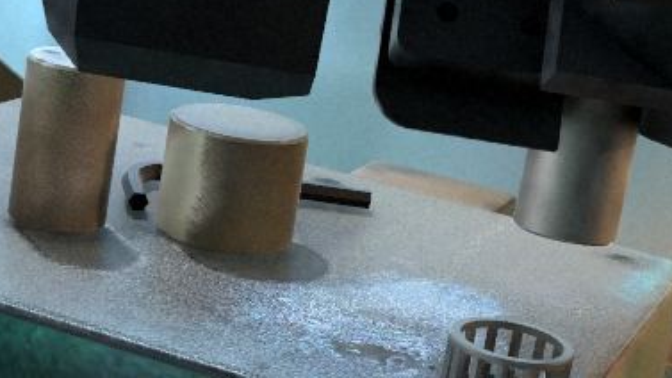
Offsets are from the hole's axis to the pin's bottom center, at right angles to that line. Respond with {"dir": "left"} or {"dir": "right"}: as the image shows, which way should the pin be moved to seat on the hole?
{"dir": "left"}
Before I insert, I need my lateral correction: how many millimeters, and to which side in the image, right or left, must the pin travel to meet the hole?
5.6 mm, left
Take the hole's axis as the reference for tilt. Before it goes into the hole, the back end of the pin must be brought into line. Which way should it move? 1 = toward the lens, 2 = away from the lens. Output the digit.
1
